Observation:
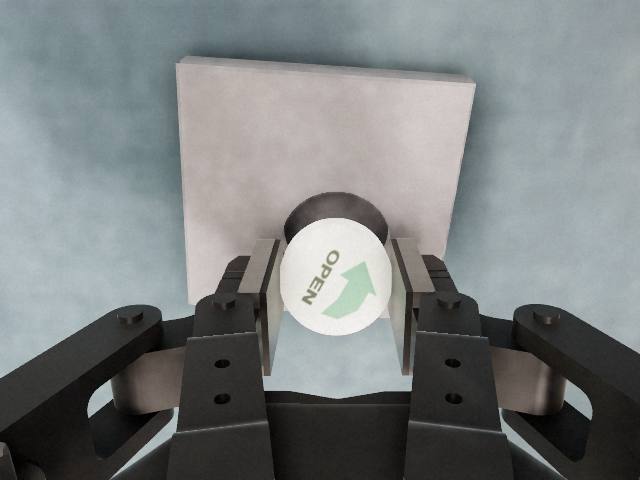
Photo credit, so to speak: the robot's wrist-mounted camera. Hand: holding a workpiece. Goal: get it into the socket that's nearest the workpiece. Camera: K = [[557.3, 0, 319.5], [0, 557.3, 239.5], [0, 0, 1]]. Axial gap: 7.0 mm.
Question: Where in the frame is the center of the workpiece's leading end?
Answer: [335, 271]

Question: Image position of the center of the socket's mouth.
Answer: [335, 242]

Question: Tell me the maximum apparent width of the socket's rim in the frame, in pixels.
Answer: 108 px

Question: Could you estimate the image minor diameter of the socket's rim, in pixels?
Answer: 96 px

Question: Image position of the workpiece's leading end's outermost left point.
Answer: [281, 270]

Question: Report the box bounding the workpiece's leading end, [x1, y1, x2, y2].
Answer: [281, 217, 389, 323]

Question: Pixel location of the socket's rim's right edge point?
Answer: [390, 242]

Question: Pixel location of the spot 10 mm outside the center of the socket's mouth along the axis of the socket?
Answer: [335, 257]

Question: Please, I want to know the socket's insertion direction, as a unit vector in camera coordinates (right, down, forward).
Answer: [0.03, -0.45, 0.89]

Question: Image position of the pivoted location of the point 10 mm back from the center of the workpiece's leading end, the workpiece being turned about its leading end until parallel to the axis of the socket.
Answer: [335, 288]

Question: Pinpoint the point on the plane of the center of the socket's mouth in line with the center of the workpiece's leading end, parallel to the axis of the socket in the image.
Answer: [335, 259]

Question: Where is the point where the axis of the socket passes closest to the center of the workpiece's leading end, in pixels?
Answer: [335, 253]

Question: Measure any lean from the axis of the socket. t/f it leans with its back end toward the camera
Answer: true

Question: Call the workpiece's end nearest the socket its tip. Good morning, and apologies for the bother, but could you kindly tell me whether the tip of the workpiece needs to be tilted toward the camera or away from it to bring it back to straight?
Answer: Toward

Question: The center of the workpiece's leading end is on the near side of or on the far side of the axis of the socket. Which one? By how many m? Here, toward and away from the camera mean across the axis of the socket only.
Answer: Far side, 0.0062 m

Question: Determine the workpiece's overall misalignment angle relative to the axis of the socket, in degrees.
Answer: 19 degrees
